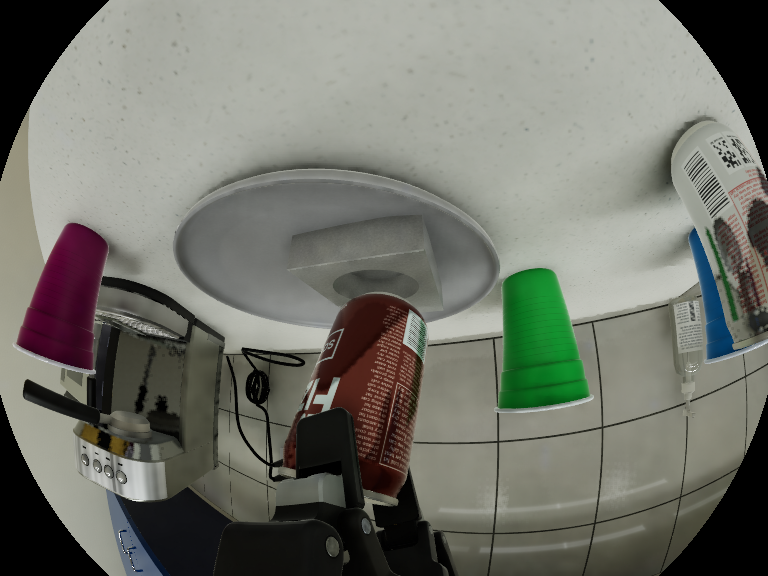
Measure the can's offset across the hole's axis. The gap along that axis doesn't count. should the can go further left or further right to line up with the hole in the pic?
further left
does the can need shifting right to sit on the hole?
no
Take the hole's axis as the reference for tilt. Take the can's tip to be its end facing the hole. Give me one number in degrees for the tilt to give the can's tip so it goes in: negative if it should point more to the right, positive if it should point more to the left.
+11.9°
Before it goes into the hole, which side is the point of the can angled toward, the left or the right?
It's angled toward the right.
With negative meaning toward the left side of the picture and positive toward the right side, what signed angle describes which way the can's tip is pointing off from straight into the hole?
+11.9°
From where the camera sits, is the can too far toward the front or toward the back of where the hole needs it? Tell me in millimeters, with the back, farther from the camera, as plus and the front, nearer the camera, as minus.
-5.2 mm
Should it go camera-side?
No.
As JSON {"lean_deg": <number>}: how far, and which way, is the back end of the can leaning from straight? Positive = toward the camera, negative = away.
{"lean_deg": 25.7}
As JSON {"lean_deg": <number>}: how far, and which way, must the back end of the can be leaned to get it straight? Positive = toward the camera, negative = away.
{"lean_deg": -25.7}
